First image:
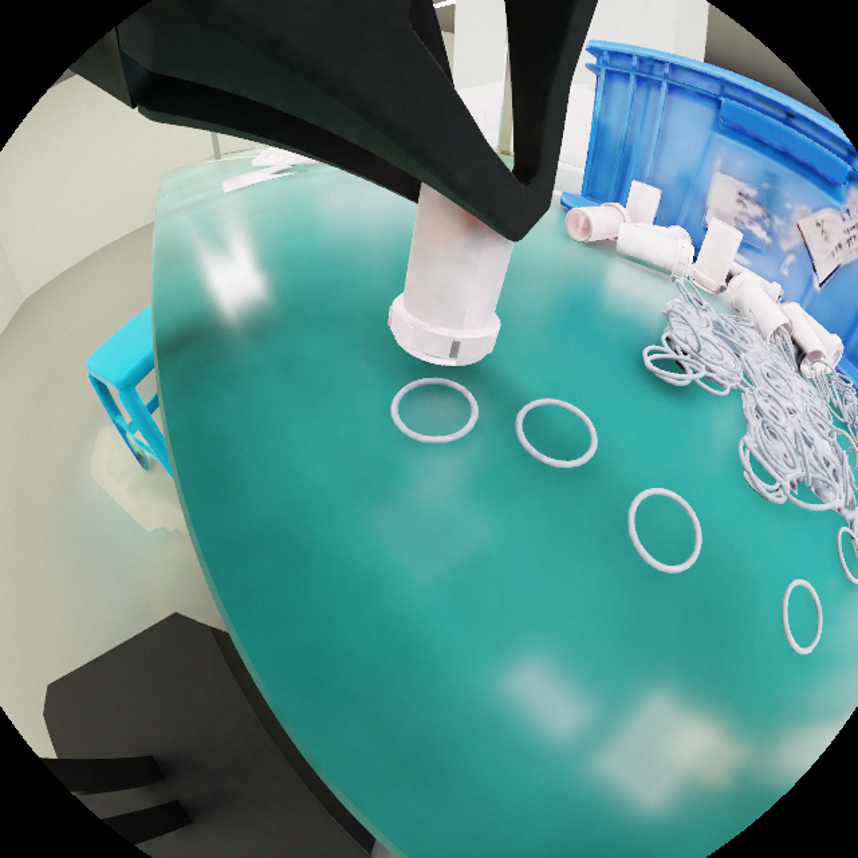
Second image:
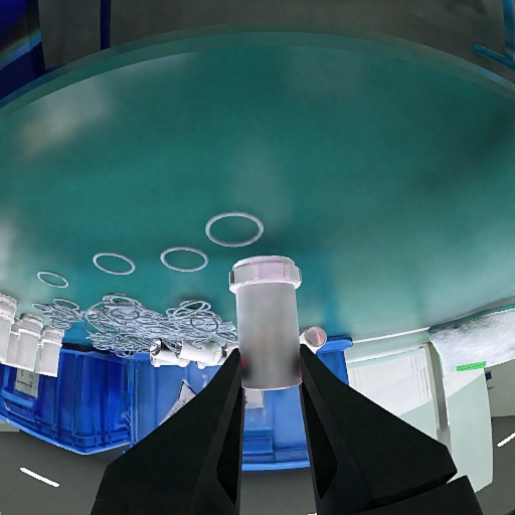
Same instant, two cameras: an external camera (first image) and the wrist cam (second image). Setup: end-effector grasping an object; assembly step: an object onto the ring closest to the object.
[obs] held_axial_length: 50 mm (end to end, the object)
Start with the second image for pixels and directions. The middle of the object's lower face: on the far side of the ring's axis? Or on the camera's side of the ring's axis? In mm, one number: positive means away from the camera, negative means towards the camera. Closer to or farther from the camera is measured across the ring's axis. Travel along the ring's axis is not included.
10.7

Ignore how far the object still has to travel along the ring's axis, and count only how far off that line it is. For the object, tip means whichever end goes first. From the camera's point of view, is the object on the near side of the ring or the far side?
The far side.

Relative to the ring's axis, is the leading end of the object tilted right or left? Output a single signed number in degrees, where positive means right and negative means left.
0

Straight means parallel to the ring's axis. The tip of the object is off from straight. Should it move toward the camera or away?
away

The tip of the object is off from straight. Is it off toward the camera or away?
toward

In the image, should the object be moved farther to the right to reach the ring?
No

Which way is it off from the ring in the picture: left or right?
Right
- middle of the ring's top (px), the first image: (435, 406)
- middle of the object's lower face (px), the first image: (440, 341)
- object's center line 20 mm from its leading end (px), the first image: (454, 276)
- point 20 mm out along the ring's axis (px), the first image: (437, 347)
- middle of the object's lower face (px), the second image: (263, 265)
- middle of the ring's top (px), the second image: (234, 231)
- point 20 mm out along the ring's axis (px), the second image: (235, 275)
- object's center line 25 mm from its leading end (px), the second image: (267, 323)
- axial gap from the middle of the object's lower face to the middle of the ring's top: 10.5 mm
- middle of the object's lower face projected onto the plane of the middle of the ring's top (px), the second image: (261, 244)
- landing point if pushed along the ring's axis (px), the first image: (439, 369)

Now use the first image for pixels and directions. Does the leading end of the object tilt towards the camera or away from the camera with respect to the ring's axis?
towards

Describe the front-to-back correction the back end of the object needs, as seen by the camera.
Leaning toward the camera

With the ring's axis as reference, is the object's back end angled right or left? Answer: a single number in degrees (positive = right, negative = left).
8
